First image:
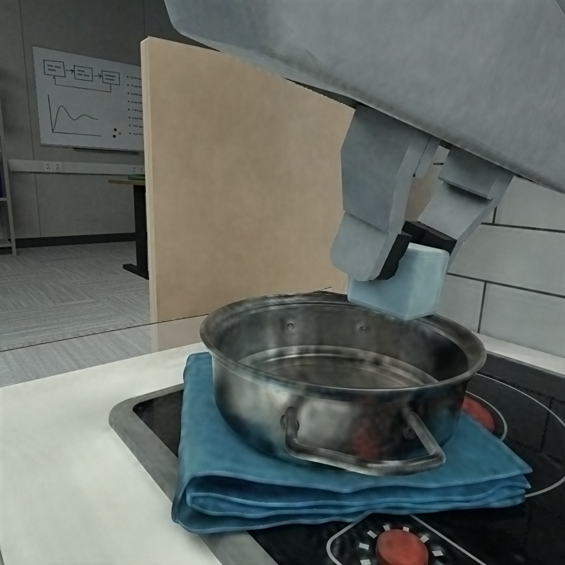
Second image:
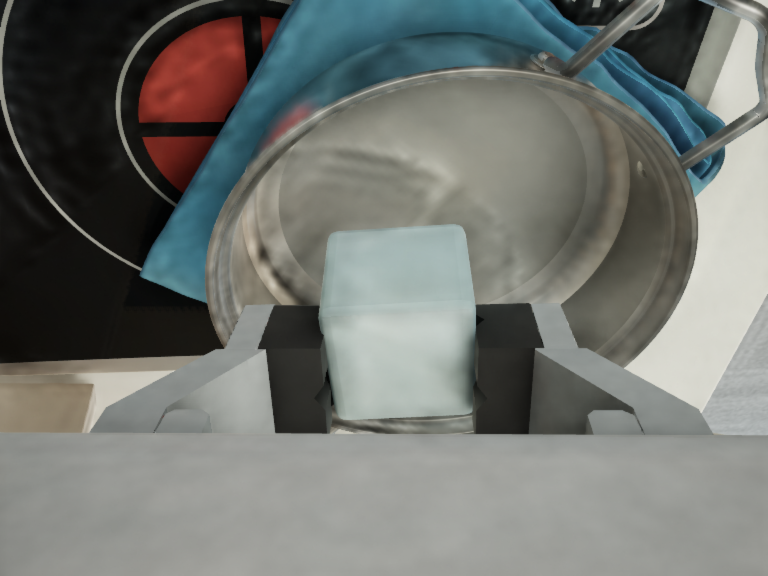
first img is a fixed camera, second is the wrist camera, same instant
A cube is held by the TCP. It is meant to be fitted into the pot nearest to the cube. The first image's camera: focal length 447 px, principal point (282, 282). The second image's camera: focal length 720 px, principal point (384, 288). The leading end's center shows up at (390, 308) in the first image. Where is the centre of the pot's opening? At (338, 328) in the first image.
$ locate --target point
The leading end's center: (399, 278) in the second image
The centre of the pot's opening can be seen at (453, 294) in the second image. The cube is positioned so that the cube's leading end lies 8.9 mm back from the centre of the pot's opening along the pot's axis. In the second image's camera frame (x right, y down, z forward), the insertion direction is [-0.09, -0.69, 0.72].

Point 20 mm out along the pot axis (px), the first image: (341, 275)
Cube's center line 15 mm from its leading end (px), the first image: (399, 267)
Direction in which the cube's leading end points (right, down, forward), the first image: [-0.16, 0.96, 0.22]
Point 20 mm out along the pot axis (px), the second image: (470, 368)
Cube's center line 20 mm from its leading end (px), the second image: (401, 355)
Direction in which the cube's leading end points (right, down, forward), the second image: [0.01, -0.63, 0.78]
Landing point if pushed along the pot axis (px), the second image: (395, 247)
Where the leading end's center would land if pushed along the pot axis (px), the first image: (388, 331)
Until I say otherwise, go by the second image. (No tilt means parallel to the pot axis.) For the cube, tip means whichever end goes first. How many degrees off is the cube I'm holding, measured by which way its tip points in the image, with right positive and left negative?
5°
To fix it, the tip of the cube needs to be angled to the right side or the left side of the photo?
It needs to be angled to the left side.
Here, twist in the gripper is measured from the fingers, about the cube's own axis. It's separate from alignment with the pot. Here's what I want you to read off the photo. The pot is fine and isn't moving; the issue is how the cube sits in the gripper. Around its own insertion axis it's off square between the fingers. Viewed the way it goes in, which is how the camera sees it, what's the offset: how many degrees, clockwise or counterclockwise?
3 degrees counterclockwise
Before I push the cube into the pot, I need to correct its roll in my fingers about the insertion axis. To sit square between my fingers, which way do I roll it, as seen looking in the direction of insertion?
Clockwise
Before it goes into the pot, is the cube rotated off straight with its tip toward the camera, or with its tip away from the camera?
It's rotated with its tip away from the camera.
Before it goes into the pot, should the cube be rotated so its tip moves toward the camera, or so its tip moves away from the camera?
It should be rotated so its tip moves toward the camera.
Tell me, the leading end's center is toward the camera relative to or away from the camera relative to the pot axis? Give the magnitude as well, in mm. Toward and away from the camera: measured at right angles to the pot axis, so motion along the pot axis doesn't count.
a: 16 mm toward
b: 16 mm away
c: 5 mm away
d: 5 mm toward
a
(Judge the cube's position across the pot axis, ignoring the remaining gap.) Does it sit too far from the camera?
No.
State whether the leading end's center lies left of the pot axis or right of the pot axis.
Left
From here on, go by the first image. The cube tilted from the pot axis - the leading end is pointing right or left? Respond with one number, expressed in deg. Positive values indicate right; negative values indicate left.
-7
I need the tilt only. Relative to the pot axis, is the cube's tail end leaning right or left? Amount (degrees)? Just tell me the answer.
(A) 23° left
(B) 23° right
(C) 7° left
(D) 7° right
D
